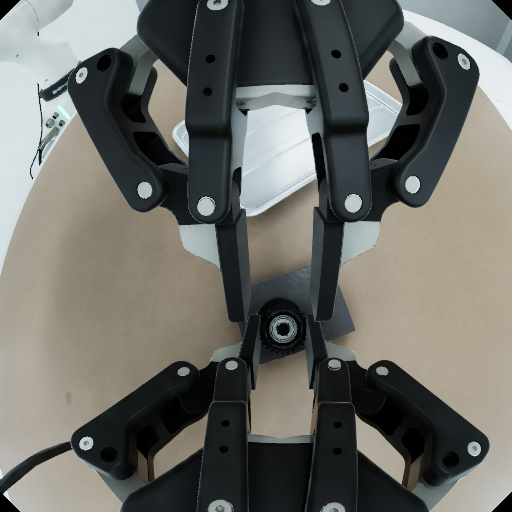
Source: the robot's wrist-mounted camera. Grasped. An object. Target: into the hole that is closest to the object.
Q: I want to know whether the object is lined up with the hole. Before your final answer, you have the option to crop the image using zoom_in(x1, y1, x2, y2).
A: zoom_in(230, 270, 340, 380)
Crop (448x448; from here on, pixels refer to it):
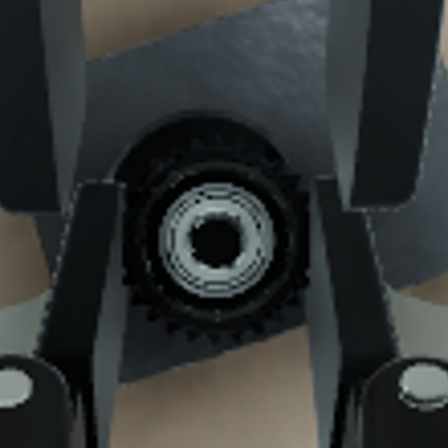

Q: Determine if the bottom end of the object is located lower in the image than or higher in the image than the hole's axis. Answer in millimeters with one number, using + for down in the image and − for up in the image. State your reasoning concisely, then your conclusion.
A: Leading end at (216, 243), hole at (203, 207)
Gap along the axis ≈ 0.9 mm
Pushed straight in, it lands at (216, 243)
Its miss has a component of 35.8 px down in the image
Scale that way ≈ 6.71 px/mm
Offset = 35.8 / 6.71 = 5.3 mm
So: +5.3

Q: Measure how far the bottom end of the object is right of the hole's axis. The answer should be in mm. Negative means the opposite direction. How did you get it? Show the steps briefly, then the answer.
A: Leading end at (216, 243), hole at (203, 207)
Gap along the axis ≈ 0.9 mm
Pushed straight in, it lands at (216, 243)
Its miss has a component of 12.6 px right
Scale that way ≈ 6.8 px/mm
Offset = 12.6 / 6.8 = 1.9 mm
So: +1.9

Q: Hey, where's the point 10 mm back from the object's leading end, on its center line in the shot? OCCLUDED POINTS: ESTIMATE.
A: (216, 240)

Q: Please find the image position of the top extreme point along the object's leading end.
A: (214, 147)

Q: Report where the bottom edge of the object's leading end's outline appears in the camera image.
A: (217, 339)

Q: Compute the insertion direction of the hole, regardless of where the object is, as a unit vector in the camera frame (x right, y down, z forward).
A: [0.09, 0.33, 0.94]

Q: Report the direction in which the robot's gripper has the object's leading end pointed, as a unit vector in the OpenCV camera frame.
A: [0.11, 0.33, 0.94]

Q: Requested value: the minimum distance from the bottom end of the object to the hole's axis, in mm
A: 5.6 mm
